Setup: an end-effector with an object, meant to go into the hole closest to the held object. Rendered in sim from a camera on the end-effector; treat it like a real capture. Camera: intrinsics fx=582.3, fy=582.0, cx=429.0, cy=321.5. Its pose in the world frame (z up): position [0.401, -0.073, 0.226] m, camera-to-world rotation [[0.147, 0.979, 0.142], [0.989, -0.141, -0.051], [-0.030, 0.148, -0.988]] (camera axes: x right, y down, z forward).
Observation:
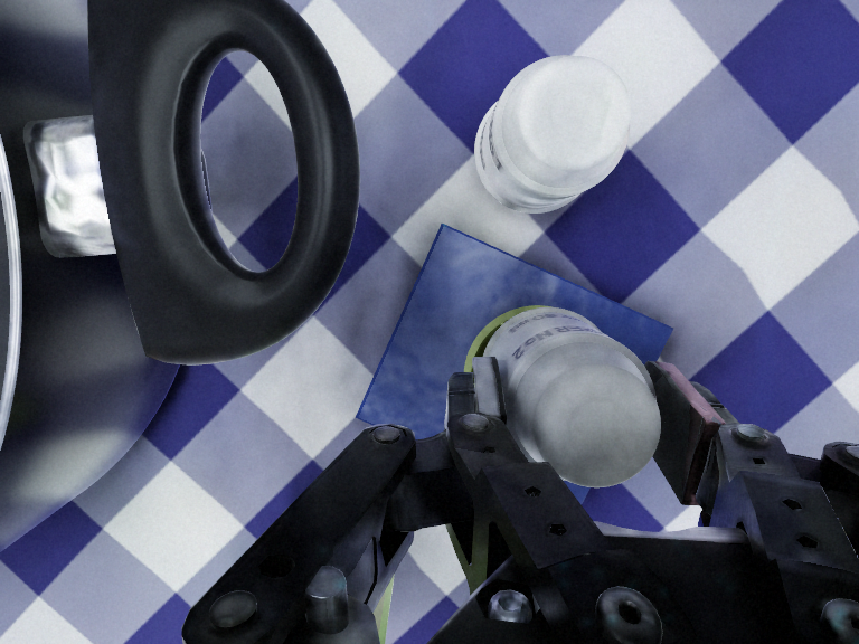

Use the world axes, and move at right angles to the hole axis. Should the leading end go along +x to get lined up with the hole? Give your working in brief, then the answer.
Move right ≈ -1.5 mm, along [0.15, 0.99, 0.00]
Move toward the bottom of the picture ≈ 4.8 mm, along [0.99, -0.15, 0.00]
x: -1.5 × 0.15 + 4.8 × 0.99 = 4.5 mm
Answer: Yes
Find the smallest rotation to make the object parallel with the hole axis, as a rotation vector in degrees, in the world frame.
[0, 3, 0]
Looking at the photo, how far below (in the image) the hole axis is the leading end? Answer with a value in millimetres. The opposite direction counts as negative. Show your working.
Leading end at (547, 373), hole at (535, 377)
Gap along the axis ≈ 14.5 mm
Pushed straight in, it lands at (540, 364)
Its miss has a component of 12.8 px toward the top of the picture
Scale that way ≈ 2.65 px/mm
Offset = 12.8 / 2.65 = 4.8 mm
Answer: -4.8
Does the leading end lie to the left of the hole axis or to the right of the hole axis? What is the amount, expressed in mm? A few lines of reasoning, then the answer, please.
Leading end at (547, 373), hole at (535, 377)
Gap along the axis ≈ 14.5 mm
Pushed straight in, it lands at (540, 364)
Its miss has a component of 4.2 px right
Scale that way ≈ 2.73 px/mm
Offset = 4.2 / 2.73 = 1.5 mm
Answer: 1.5 mm right
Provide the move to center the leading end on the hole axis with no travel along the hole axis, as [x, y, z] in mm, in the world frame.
[4.5, -2.2, 0.0]
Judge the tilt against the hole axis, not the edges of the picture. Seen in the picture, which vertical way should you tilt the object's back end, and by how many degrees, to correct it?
Down, 3°
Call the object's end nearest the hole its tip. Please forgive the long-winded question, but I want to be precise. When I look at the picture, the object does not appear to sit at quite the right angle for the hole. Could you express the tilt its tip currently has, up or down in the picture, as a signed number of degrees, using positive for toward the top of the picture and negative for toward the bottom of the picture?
-3°
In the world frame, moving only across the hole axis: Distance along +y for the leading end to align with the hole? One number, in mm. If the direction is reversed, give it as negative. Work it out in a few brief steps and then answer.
Move right ≈ -1.5 mm, along [0.15, 0.99, 0.00]
Move toward the bottom of the picture ≈ 4.8 mm, along [0.99, -0.15, 0.00]
y: -1.5 × 0.99 + 4.8 × -0.15 = -2.2 mm
Answer: -2.2
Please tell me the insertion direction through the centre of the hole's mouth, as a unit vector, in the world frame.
[0.00, 0.00, -1.00]
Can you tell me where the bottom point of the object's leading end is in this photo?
(545, 438)
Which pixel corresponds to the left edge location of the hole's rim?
(470, 376)
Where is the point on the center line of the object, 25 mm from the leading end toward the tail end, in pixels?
(561, 388)
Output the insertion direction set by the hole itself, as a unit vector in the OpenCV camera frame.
[0.03, -0.15, 0.99]
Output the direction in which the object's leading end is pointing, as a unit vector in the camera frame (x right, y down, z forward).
[0.03, -0.09, 1.00]
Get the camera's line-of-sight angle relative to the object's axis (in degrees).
14
